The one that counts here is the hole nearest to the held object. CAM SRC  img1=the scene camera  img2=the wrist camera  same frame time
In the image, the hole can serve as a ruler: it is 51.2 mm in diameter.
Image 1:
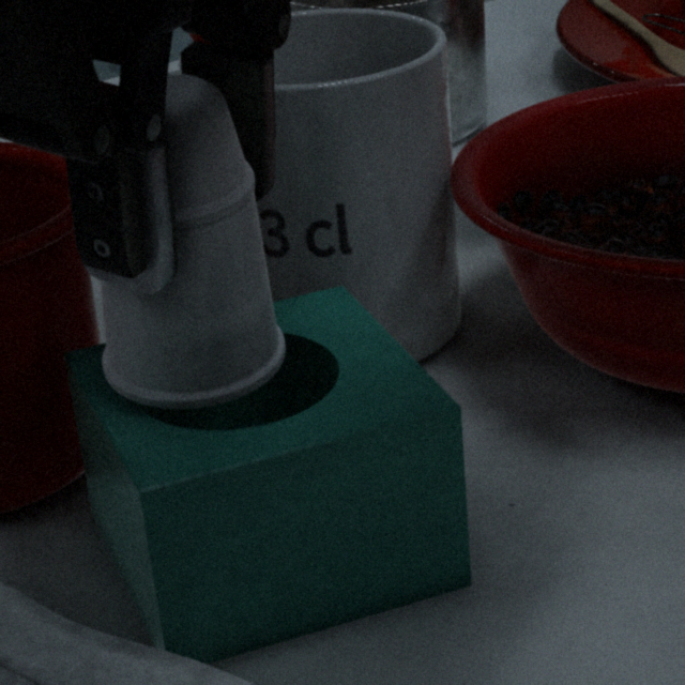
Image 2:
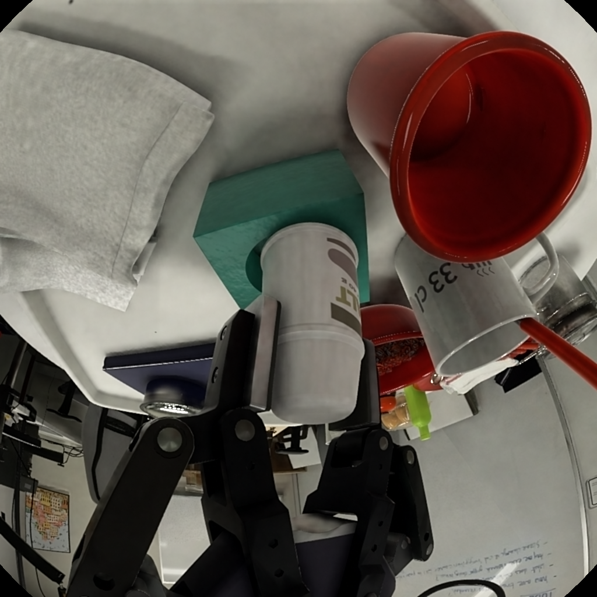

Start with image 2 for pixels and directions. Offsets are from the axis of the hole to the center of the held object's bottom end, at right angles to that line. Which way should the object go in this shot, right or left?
It should go left.
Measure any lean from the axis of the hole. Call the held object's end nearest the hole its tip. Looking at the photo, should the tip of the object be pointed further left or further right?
It should be pointed further left.
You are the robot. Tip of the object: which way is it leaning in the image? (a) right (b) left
a
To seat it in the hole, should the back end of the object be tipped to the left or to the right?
right
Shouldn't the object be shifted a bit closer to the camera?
No
